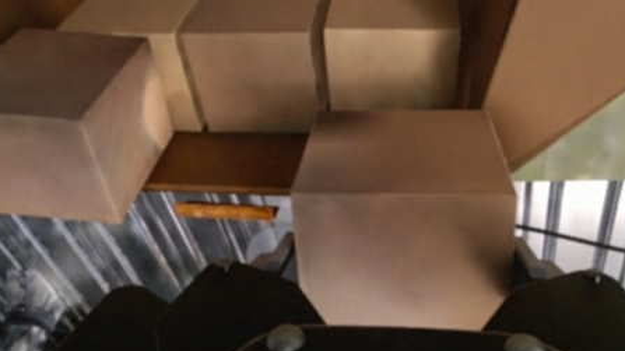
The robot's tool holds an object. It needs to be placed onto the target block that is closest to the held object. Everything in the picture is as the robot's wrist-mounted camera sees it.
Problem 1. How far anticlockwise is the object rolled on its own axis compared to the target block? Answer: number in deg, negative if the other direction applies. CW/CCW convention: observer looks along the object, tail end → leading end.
2
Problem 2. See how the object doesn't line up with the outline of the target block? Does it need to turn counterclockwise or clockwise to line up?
clockwise
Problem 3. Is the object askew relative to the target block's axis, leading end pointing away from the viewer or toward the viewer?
Away
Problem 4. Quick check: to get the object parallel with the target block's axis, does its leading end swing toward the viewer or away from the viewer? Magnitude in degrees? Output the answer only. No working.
Toward, 15°
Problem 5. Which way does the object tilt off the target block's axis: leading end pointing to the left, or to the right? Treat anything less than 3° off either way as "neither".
neither
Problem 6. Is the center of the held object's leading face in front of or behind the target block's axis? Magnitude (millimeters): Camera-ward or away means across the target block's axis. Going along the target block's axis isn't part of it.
Behind, 9 mm
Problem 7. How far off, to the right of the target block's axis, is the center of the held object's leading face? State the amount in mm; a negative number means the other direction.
6
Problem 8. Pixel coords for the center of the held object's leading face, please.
[401, 179]
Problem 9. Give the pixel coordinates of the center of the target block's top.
[390, 84]
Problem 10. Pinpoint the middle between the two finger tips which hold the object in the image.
[402, 257]
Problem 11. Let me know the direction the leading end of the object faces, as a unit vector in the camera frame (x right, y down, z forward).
[0.09, -0.38, 0.92]
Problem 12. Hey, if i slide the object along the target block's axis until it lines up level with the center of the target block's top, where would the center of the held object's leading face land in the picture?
[403, 101]
